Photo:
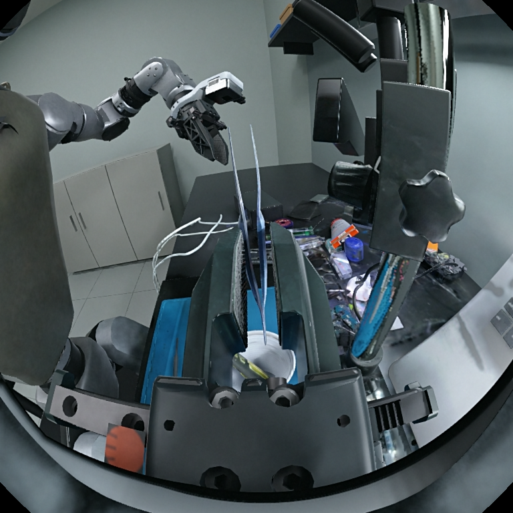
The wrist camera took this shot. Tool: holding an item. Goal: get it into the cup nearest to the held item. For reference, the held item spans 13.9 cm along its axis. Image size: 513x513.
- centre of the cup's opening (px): [255, 360]
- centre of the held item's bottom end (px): [265, 340]
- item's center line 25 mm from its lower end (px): [263, 321]
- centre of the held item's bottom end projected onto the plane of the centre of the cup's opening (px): [268, 367]
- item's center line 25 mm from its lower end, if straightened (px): [263, 318]
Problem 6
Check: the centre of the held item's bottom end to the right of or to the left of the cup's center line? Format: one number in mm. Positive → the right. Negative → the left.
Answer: 10
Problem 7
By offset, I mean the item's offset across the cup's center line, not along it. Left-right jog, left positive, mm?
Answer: 10 mm
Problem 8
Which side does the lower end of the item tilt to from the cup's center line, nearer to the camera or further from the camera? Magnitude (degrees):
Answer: 4° further
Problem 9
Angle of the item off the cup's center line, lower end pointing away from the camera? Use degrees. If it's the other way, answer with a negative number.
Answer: 4
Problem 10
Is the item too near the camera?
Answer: Yes
